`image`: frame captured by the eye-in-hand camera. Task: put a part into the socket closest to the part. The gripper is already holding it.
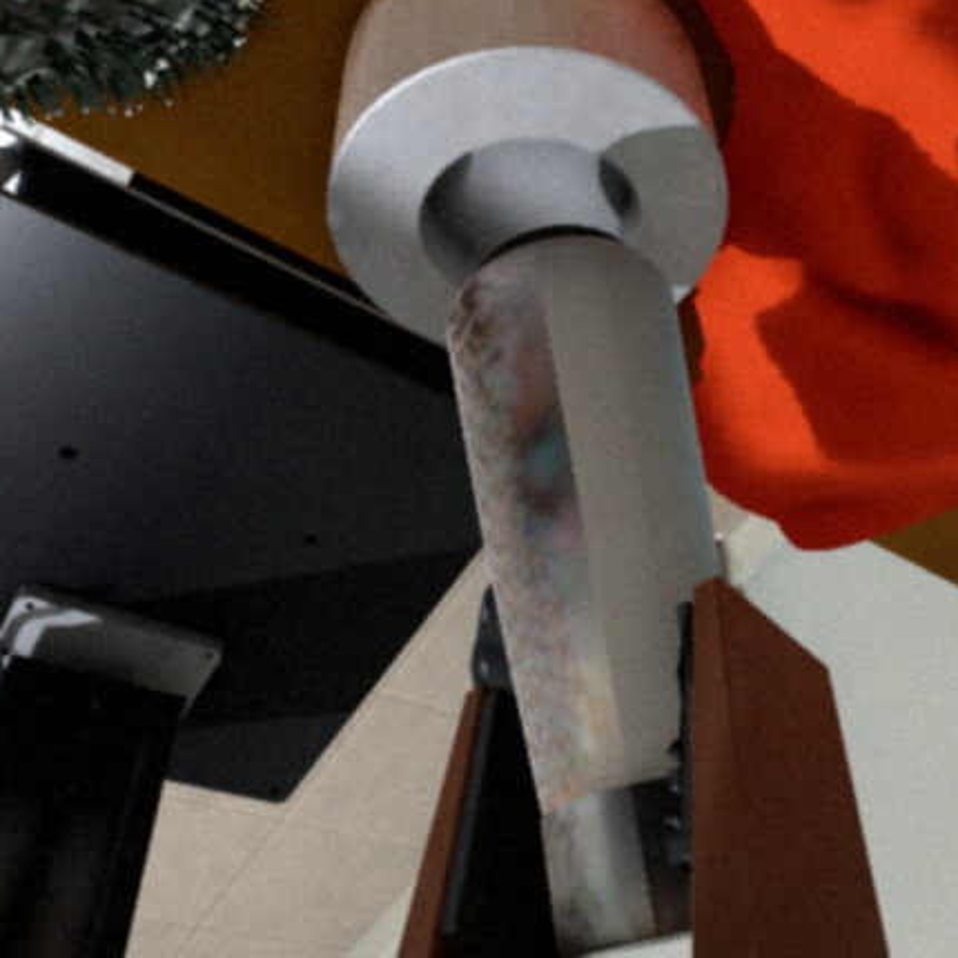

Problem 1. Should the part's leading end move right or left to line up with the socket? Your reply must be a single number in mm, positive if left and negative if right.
4
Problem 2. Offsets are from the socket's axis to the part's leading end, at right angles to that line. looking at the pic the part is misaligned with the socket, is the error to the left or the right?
to the right
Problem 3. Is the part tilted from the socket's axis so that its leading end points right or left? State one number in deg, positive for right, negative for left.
-5
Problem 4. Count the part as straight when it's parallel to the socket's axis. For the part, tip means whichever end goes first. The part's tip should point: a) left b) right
b
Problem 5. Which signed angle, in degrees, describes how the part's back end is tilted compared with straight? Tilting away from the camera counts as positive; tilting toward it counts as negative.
+6°
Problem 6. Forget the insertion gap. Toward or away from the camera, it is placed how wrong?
Too much toward the camera
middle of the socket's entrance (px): (531, 230)
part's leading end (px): (554, 282)
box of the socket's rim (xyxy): [418, 137, 642, 307]
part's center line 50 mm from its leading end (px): (597, 518)
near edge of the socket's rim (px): (524, 136)
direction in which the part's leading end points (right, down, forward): [-0.16, -0.86, 0.49]
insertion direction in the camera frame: [-0.07, -0.81, 0.58]
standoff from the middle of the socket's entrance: 24 mm
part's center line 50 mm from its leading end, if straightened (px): (570, 507)
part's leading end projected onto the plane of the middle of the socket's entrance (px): (548, 198)
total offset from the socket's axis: 10 mm
